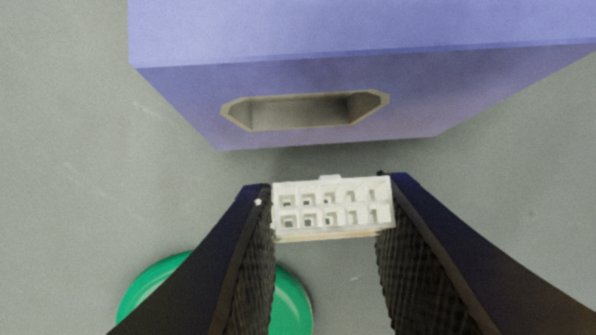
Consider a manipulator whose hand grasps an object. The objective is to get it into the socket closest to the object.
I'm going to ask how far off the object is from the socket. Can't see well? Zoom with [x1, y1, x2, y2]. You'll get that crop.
[140, 0, 440, 300]
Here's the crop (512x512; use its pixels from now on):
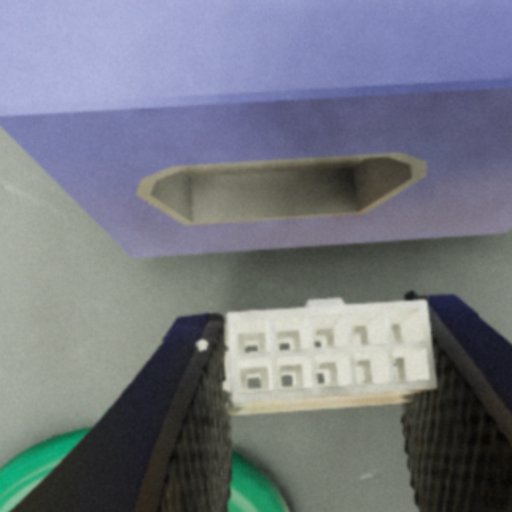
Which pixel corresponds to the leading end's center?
(315, 313)
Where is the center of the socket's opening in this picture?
(280, 194)
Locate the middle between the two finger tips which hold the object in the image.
(315, 361)
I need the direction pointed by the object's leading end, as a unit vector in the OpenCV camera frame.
[-0.07, -0.98, 0.21]
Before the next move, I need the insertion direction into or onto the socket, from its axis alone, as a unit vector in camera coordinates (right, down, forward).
[-0.08, -0.99, 0.13]
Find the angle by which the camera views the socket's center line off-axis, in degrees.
75°
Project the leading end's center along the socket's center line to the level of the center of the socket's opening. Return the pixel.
(305, 192)
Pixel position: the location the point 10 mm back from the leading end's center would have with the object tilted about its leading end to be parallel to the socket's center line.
(322, 393)
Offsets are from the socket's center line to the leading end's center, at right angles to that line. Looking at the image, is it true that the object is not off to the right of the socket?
No
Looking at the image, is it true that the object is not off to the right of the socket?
No
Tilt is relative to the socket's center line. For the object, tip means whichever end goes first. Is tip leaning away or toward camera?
away
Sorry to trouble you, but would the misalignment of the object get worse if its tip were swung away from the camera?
Yes
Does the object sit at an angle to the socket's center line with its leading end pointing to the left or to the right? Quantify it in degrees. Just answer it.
0°
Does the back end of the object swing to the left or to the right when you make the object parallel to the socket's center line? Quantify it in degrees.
0°
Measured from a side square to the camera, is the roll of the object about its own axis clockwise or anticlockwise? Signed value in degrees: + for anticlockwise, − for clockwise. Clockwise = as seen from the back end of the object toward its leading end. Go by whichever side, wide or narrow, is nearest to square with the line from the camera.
-7
